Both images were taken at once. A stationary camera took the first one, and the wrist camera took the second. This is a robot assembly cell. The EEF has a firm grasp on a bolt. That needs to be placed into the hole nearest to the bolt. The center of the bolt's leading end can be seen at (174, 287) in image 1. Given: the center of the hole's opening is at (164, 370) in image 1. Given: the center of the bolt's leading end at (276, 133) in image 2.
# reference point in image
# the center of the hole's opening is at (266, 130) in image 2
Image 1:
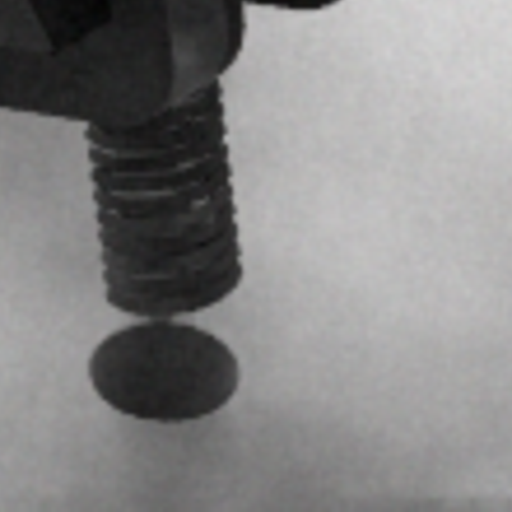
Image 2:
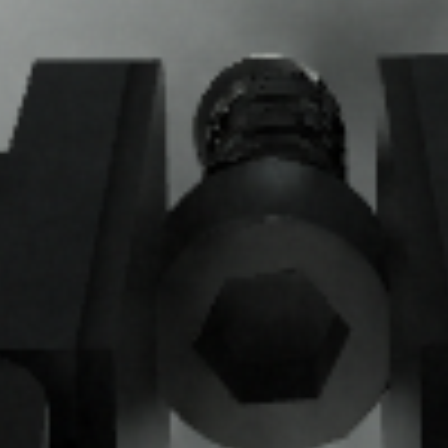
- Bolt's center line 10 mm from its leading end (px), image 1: (156, 132)
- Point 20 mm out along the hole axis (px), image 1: (179, 103)
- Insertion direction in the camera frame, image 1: [-0.04, 0.86, 0.51]
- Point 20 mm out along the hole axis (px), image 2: (302, 161)
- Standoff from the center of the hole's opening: 6.5 mm
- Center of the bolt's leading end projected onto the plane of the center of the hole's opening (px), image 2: (265, 124)
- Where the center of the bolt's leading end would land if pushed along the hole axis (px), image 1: (170, 372)

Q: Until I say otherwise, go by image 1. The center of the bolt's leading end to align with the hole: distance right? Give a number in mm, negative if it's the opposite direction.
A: -0.3

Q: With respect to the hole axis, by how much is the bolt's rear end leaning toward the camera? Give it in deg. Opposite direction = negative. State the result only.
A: -14

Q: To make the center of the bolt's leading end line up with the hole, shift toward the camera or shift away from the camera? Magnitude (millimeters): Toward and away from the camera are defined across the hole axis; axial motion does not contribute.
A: 0.2 mm away

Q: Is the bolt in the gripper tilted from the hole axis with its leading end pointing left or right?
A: Right

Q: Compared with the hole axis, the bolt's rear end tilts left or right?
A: Left
